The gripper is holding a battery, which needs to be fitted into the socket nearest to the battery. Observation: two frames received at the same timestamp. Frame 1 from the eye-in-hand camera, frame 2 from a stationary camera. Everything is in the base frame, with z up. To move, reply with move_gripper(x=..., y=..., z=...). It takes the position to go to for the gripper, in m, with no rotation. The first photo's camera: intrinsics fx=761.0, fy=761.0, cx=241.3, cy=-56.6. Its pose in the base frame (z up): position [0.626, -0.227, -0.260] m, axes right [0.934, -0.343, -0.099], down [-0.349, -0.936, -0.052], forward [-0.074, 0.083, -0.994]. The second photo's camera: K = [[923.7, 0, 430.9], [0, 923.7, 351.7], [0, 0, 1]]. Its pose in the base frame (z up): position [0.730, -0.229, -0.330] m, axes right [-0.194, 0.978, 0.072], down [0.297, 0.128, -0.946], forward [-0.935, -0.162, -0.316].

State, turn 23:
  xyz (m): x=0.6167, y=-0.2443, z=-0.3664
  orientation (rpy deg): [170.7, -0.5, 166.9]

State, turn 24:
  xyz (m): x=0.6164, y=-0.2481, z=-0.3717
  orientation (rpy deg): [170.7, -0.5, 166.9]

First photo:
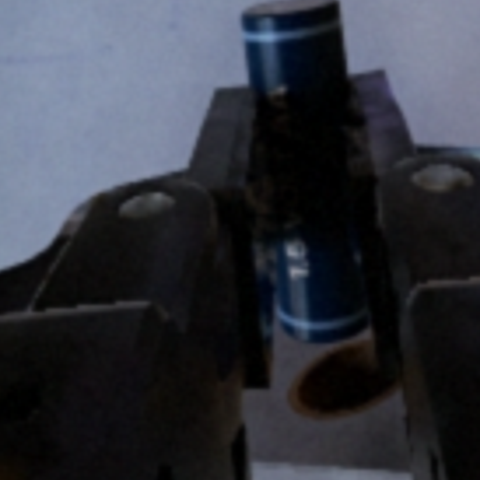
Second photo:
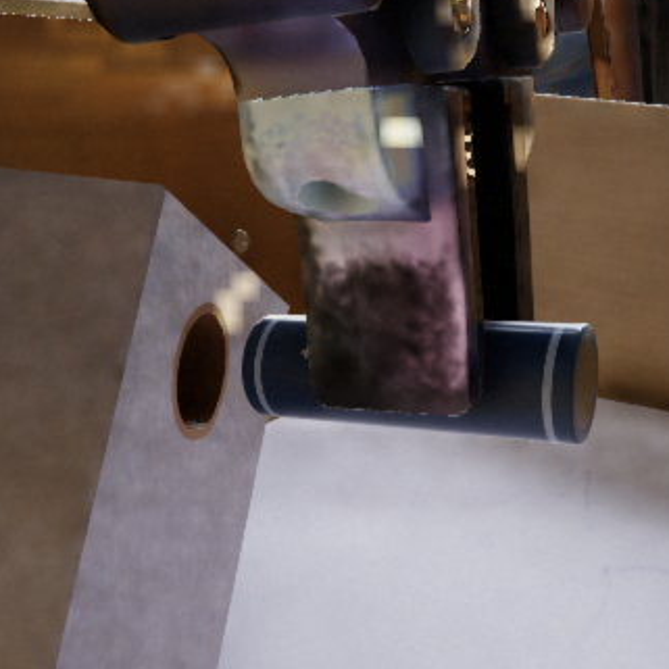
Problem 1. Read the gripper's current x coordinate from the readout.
0.6164
